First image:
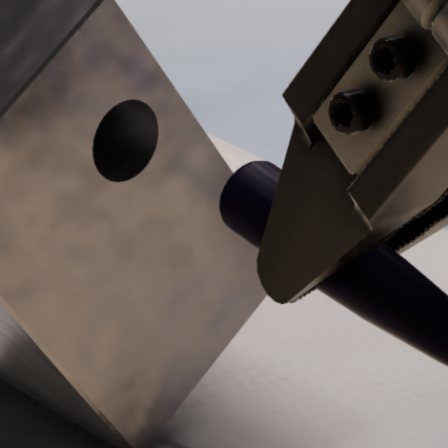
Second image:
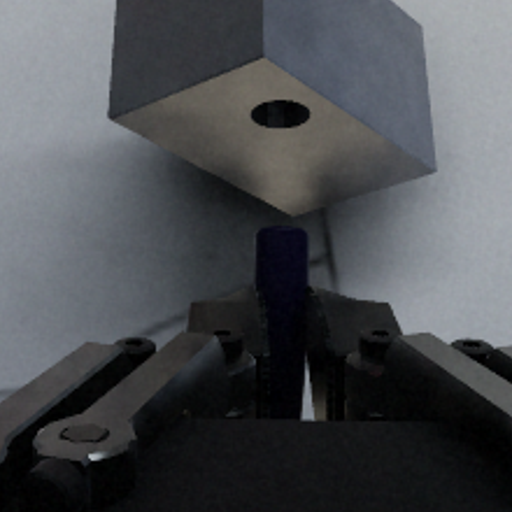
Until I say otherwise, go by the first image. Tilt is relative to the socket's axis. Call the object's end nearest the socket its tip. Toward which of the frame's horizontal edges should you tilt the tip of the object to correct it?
Toward the bottom edge
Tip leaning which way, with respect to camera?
Toward the camera.
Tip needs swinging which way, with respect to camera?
Away from the camera.
